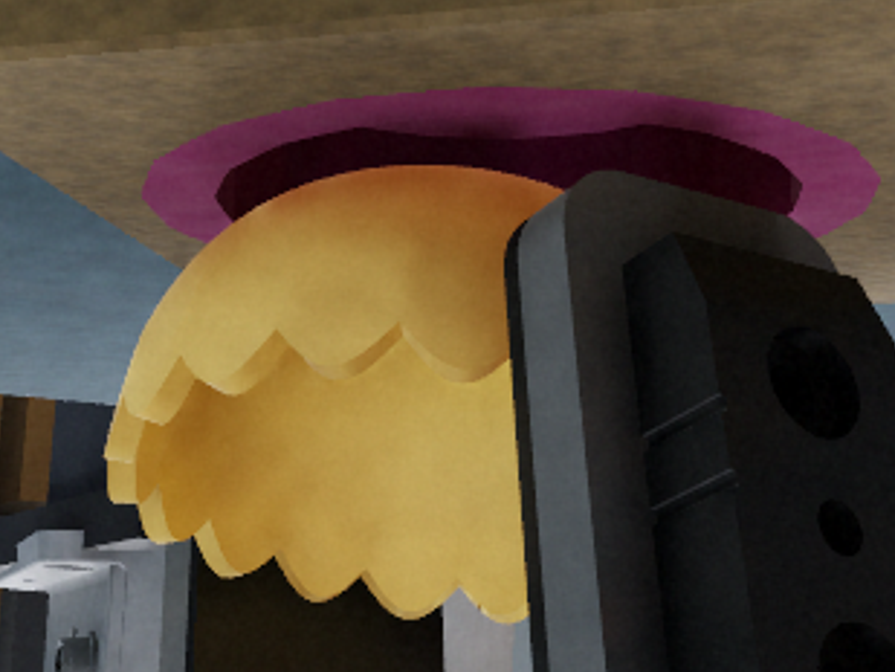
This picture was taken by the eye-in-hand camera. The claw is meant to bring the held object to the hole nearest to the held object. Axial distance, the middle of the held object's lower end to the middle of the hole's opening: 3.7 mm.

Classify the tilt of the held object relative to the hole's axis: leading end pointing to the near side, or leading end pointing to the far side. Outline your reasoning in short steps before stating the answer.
If it were straight, the held object would be seen about 76° from end-on
It's seen about 61° from end-on
Its rear end leans 76 - 61 = 15° to the near side, so its leading end points to the far side
Final answer: far side
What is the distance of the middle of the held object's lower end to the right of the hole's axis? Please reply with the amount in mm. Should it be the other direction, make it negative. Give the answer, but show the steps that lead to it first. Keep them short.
Leading end at (447, 250), hole at (505, 204)
Gap along the axis ≈ 3.7 mm
Pushed straight in, it lands at (447, 203)
Its miss has a component of 58.3 px left
Scale that way ≈ 12.79 px/mm
Offset = 58.3 / 12.79 = 4.6 mm
Final answer: -4.6
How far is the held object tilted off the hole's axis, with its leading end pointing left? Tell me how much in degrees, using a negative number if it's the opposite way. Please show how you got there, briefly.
Leading end at (447, 250)
20 mm back along its center line: (431, 505)
If it were straight, that would be at (449, 523)
The difference has a component of 16.4 px left
At about 14.03 px/mm, that's 16.4 / 14.03 = 1.2 mm
Its rear end leans asin(1.2 / 20) = 3° that way, so its leading end points right
Final answer: -3
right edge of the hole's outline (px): (799, 203)
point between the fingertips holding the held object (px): (466, 422)
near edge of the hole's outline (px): (509, 114)
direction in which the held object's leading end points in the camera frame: [0.08, -0.76, 0.65]
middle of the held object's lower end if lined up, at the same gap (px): (506, 251)
